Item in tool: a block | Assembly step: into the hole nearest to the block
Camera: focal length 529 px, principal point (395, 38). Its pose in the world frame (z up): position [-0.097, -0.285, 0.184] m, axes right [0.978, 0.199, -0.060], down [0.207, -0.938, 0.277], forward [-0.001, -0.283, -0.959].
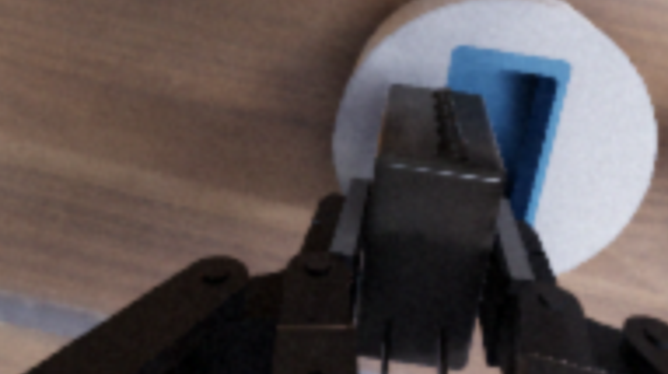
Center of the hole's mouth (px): (491, 155)
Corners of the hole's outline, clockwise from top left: (459, 62), (559, 77), (520, 240), (429, 226)
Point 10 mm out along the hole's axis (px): (495, 172)
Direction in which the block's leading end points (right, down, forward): [0.05, -0.29, 0.96]
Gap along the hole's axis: 4.5 mm
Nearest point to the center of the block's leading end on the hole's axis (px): (493, 162)
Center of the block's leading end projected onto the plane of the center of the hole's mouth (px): (424, 162)
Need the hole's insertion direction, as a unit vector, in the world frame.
[0.00, 0.00, -1.00]
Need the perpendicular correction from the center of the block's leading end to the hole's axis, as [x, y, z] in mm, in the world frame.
[20.3, 7.2, 0.0]
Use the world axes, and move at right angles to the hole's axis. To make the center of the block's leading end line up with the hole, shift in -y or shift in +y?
+y
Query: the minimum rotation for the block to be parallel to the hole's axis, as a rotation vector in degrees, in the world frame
[-1, -1, 0]
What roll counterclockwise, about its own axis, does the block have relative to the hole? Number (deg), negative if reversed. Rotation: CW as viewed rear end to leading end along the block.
1
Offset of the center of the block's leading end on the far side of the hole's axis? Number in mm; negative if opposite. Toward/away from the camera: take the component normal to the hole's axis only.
0.3
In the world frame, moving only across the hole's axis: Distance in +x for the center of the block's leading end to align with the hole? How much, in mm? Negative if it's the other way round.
20.3
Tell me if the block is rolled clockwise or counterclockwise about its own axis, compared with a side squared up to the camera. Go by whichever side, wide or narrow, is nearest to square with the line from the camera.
Clockwise
